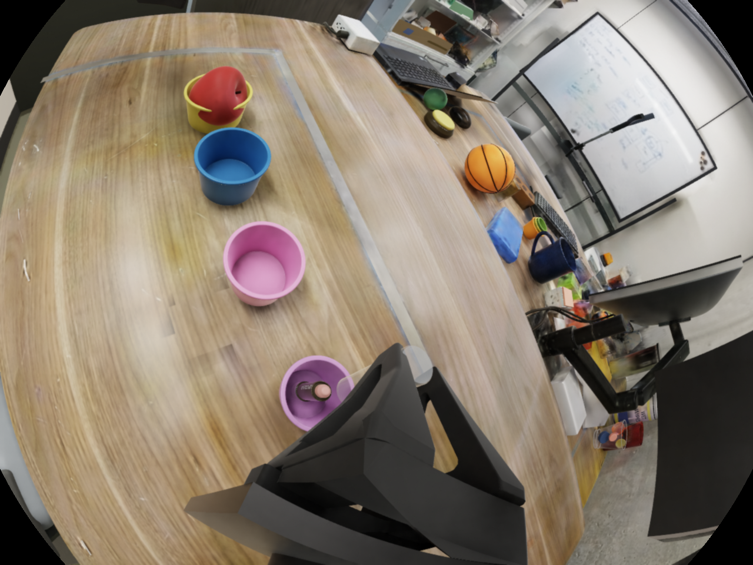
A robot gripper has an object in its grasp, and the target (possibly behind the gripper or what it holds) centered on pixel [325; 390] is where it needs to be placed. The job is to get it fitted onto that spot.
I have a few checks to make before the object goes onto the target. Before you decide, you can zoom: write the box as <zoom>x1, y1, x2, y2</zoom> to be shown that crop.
<zoom>300, 340, 400, 440</zoom>
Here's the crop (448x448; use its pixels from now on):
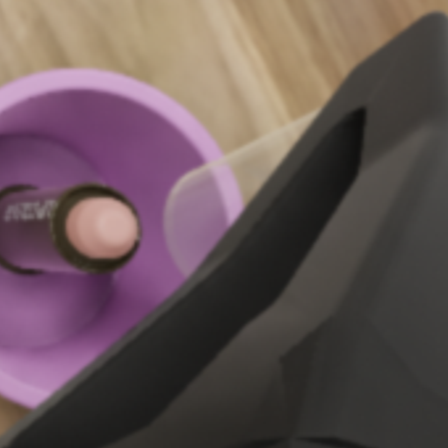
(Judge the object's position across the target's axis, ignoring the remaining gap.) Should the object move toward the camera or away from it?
toward
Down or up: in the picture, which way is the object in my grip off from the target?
down
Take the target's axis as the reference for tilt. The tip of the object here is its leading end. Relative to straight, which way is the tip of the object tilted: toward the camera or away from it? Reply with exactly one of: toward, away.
toward
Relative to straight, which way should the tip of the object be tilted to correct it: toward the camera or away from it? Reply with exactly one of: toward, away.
away
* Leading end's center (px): x=230, y=233
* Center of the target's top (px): x=115, y=227
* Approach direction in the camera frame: [-0.49, 0.34, 0.80]
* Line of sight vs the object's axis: 33°
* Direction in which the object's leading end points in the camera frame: [-0.57, 0.48, 0.66]
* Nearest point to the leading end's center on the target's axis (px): x=207, y=225
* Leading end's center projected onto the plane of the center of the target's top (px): x=135, y=235
